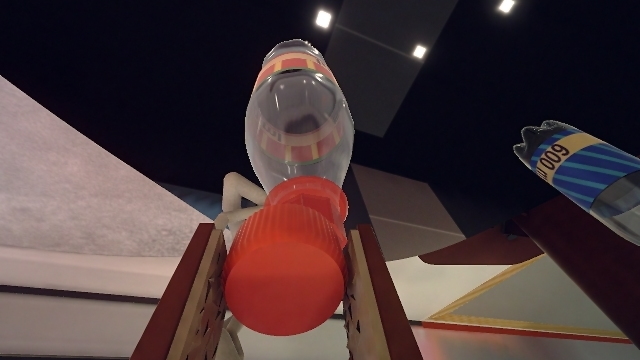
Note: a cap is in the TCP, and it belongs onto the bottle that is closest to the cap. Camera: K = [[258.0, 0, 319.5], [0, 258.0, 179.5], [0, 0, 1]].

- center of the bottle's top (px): (309, 246)
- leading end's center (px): (286, 251)
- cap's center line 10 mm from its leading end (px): (286, 274)
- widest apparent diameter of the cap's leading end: 107 px
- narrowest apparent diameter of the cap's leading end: 90 px
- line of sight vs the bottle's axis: 51.0 degrees
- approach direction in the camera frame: [-0.10, -0.59, 0.80]
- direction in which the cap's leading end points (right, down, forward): [-0.11, -0.33, 0.94]
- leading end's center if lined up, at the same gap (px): (310, 263)
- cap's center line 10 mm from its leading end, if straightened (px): (286, 282)
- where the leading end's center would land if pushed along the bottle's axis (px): (286, 233)

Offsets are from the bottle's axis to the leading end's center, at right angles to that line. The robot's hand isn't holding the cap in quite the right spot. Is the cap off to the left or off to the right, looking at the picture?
It's off to the left.

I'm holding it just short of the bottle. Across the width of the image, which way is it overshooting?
To the left.

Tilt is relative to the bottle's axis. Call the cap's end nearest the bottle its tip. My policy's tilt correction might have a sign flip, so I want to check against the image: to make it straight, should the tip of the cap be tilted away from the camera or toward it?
The tip should be tilted toward the camera.

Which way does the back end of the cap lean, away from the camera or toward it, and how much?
Toward the camera, 16.8 degrees.

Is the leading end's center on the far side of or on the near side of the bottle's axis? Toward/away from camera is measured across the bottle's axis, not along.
near side

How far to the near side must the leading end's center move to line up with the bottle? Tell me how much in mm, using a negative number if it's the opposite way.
-7
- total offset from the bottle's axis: 10 mm
